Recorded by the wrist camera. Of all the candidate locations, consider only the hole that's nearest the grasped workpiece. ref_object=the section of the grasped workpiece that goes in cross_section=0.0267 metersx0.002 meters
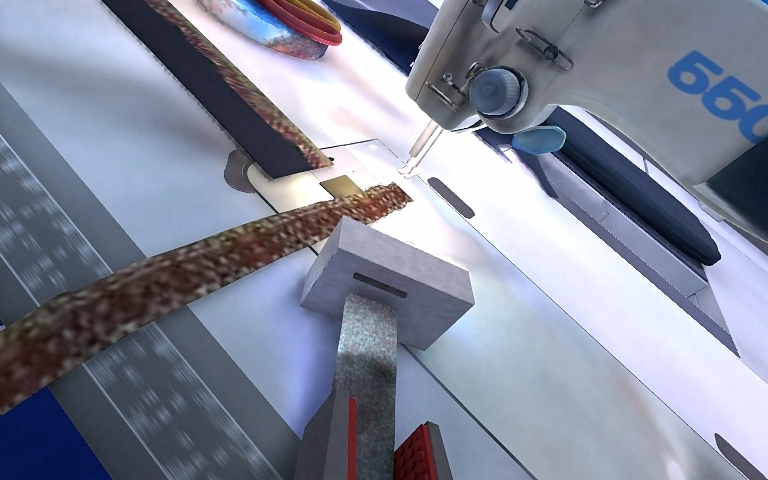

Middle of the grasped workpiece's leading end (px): (372, 300)
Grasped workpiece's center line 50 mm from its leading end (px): (362, 404)
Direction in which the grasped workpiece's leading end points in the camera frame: [0.05, -0.67, 0.74]
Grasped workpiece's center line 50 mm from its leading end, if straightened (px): (367, 402)
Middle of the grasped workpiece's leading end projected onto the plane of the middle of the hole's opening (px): (372, 293)
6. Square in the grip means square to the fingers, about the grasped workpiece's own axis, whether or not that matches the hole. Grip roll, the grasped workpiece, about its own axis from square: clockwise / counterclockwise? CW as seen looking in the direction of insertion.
Counterclockwise
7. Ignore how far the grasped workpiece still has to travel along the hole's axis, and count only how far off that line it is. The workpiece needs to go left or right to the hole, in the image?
Right
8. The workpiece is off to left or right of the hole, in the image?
Left
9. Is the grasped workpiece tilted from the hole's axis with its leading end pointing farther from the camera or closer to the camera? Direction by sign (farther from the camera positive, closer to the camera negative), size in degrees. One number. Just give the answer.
-2
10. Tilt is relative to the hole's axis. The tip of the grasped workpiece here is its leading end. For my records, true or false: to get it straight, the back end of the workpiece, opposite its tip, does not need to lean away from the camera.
True
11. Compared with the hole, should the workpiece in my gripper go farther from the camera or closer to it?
It should go closer to the camera.
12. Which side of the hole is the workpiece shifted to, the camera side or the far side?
The far side, 5.5 mm.
